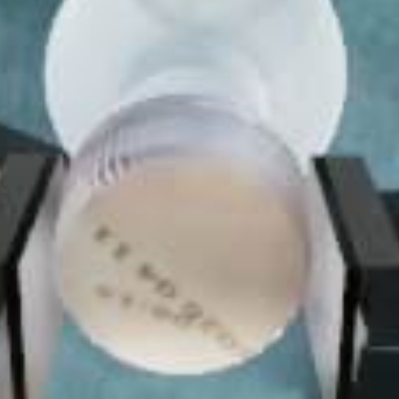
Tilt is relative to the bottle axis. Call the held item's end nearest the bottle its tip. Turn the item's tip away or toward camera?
away
